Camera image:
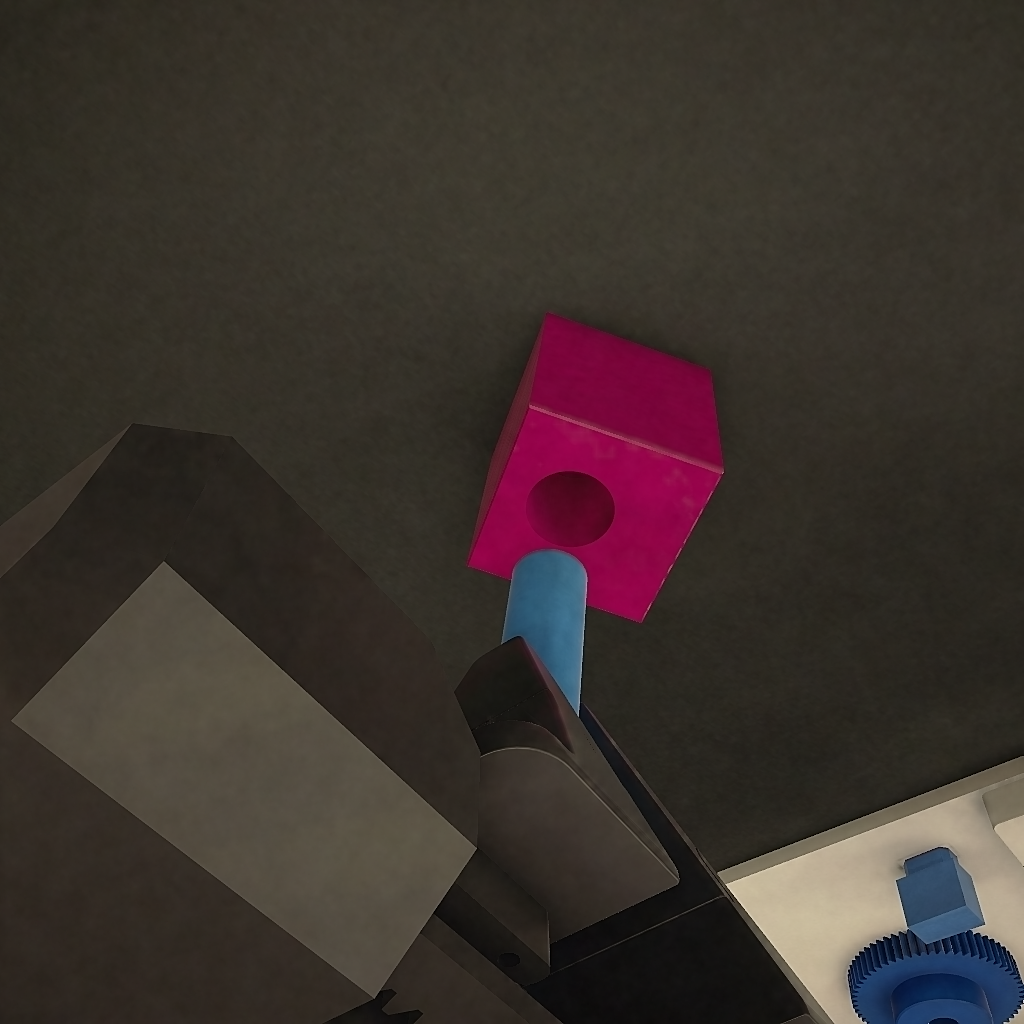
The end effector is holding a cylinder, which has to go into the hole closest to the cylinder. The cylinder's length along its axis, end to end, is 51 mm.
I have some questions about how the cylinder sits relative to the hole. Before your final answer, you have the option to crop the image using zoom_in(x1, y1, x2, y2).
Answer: zoom_in(410, 370, 740, 700)
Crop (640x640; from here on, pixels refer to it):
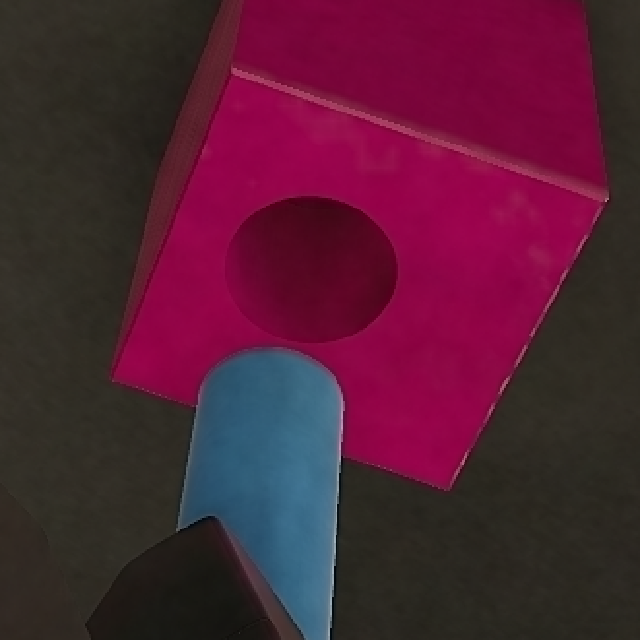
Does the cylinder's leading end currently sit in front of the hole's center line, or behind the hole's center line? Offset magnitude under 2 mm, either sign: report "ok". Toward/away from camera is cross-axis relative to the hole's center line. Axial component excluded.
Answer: behind
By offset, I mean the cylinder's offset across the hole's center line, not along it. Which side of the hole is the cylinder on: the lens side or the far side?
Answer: the far side
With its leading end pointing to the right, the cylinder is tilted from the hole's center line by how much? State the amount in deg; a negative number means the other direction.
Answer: 0
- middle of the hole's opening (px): (310, 271)
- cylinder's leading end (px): (271, 402)
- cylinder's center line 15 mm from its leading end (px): (261, 493)
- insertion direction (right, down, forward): [0.10, -0.56, 0.82]
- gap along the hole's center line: 22.5 mm
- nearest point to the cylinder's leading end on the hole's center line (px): (298, 386)
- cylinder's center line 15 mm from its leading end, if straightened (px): (260, 490)
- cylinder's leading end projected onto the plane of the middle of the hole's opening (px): (285, 286)
